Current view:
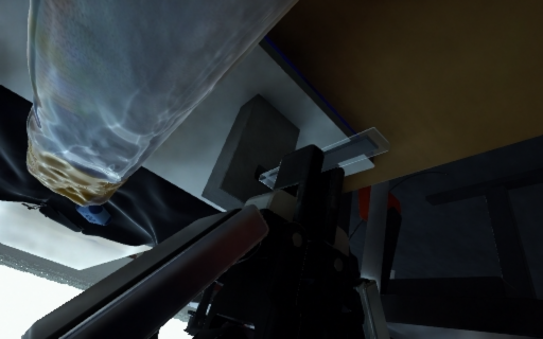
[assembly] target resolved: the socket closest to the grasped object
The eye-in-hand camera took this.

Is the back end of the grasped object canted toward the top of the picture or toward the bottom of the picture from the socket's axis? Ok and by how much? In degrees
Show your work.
Leading end at (266, 182)
50 mm back along its center line: (341, 154)
If it were straight, that would be at (341, 153)
The difference has a component of 0.4 px toward the bottom of the picture
At about 2.35 px/mm, that's 0.4 / 2.35 = 0.2 mm
Its back end leans asin(0.2 / 50) = 0° that way
Answer: 0°
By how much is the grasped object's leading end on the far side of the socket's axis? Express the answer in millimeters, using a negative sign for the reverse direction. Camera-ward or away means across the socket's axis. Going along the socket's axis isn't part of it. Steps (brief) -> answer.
Leading end at (266, 182), socket at (267, 178)
Gap along the axis ≈ 0.8 mm
Pushed straight in, it lands at (265, 182)
Its miss has a component of 3.1 px to the near side
Scale that way ≈ 1.3 px/mm
Offset = 3.1 / 1.3 = 2.4 mm
Answer: -2.4
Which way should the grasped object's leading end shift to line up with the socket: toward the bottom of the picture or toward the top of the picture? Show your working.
Leading end at (266, 182), socket at (267, 178)
Gap along the axis ≈ 0.8 mm
Pushed straight in, it lands at (265, 182)
Its miss has a component of 3.4 px toward the bottom of the picture
Scale that way ≈ 1.79 px/mm
Offset = 3.4 / 1.79 = 1.9 mm
Answer: up
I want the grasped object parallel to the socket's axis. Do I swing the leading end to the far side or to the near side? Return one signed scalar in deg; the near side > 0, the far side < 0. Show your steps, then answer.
Leading end at (266, 182)
50 mm back along its center line: (341, 154)
If it were straight, that would be at (341, 153)
The difference has a component of 0.8 px to the near side
At about 1.23 px/mm, that's 0.8 / 1.23 = 0.7 mm
Its back end leans asin(0.7 / 50) = 1° that way, so its leading end points to the far side
Answer: +1
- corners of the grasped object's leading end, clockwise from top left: (259, 174), (275, 184), (273, 190), (257, 180)
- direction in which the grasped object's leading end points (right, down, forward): [-0.65, 0.27, 0.71]
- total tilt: 1°
